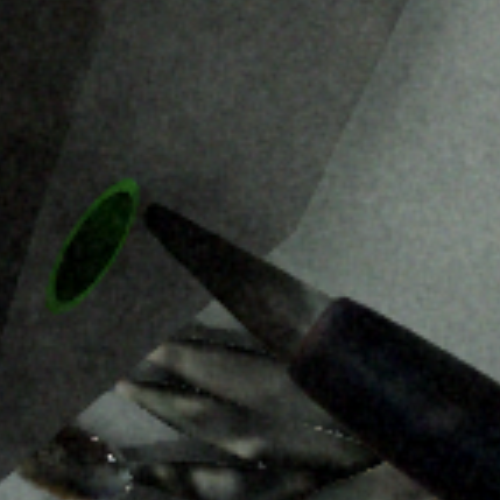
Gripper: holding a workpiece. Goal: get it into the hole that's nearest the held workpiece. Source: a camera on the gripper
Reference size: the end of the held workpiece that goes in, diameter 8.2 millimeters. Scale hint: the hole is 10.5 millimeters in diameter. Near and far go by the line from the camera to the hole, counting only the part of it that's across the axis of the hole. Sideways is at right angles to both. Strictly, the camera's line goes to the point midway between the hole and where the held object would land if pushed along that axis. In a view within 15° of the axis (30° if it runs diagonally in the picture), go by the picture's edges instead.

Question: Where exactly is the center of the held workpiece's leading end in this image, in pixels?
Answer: (145,209)

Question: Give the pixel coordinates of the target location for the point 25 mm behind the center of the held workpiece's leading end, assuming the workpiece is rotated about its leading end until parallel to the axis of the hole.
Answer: (417,373)

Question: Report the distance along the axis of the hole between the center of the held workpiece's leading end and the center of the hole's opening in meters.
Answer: 0.002 m

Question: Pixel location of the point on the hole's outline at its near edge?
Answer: (73,236)

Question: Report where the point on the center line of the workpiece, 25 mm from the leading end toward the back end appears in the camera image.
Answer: (402,397)

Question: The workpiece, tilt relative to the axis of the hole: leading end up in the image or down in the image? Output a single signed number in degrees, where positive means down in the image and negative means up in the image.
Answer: -5

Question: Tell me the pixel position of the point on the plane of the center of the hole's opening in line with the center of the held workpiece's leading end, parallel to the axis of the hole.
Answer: (125,196)

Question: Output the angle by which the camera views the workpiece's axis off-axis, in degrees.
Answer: 74°

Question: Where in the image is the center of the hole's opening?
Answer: (94,247)
